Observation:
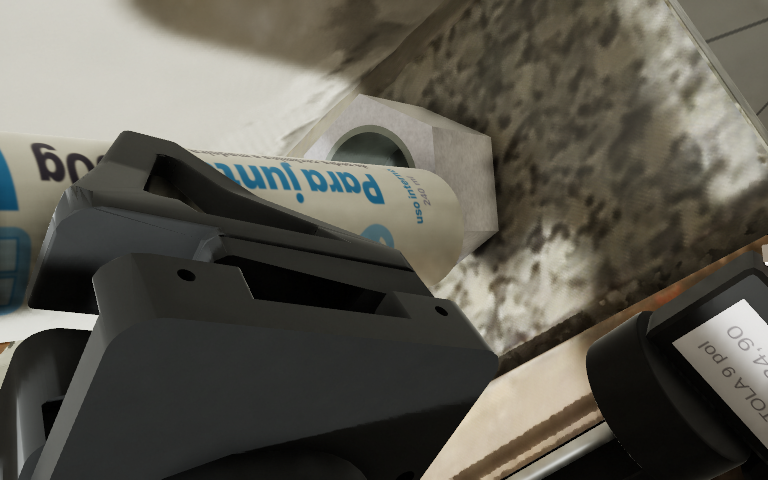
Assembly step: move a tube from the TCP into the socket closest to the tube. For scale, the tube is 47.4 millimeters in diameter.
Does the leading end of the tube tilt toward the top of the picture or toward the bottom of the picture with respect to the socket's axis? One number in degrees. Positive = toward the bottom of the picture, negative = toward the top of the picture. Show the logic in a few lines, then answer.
Leading end at [413, 229]
50 mm back along its center line: [325, 230]
If it were straight, that would be at [324, 229]
The difference has a component of 1.2 px toward the bottom of the picture
At about 2.95 px/mm, that's 1.2 / 2.95 = 0.4 mm
Its back end leans asin(0.4 / 50) = 0° that way
Answer: 0
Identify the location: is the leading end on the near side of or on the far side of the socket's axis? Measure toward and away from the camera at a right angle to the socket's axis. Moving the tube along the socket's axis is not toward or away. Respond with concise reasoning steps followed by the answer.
Leading end at [413, 229], socket at [365, 190]
Gap along the axis ≈ 6.6 mm
Pushed straight in, it lands at [422, 229]
Its miss has a component of 58.3 px to the near side
Scale that way ≈ 1.9 px/mm
Offset = 58.3 / 1.9 = 30.7 mm
Answer: near side
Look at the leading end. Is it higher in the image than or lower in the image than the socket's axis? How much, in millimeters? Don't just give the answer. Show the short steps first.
Leading end at [413, 229], socket at [365, 190]
Gap along the axis ≈ 6.6 mm
Pushed straight in, it lands at [422, 229]
Its miss has a component of 37.1 px toward the bottom of the picture
Scale that way ≈ 2.43 px/mm
Offset = 37.1 / 2.43 = 15.3 mm
Answer: lower, 15.3 mm
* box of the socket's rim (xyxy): [323, 132, 412, 248]
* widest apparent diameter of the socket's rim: 116 px
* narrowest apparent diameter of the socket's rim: 88 px
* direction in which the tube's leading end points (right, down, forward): [0.63, -0.02, 0.78]
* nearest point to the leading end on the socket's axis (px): [355, 189]
